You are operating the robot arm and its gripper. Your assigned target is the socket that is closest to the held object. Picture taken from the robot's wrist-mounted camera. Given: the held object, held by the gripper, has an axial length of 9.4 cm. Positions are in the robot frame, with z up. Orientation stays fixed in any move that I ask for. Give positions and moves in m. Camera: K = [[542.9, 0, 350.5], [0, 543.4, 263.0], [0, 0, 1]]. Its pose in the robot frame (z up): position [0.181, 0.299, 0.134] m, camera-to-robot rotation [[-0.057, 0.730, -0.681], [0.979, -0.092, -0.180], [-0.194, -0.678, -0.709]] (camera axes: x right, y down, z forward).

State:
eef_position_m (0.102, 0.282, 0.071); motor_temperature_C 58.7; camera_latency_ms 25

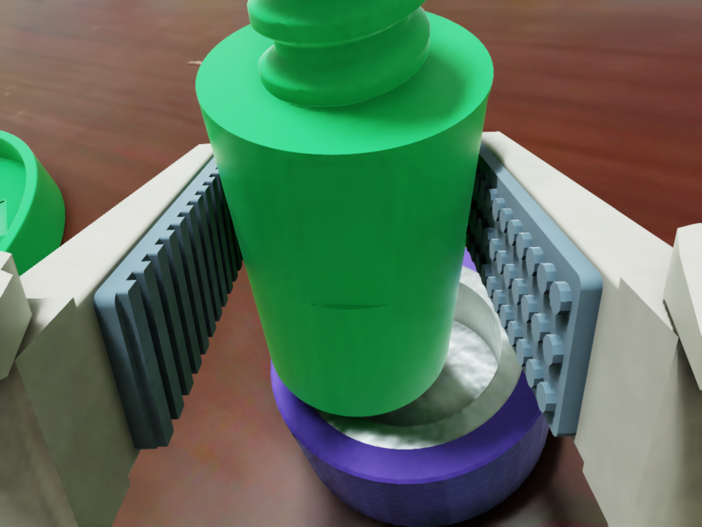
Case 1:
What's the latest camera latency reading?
25 ms

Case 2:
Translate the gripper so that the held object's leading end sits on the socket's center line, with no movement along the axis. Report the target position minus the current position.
(-0.001, 0.011, 0.000)

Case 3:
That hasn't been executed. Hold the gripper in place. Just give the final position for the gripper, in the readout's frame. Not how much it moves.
(0.102, 0.282, 0.071)
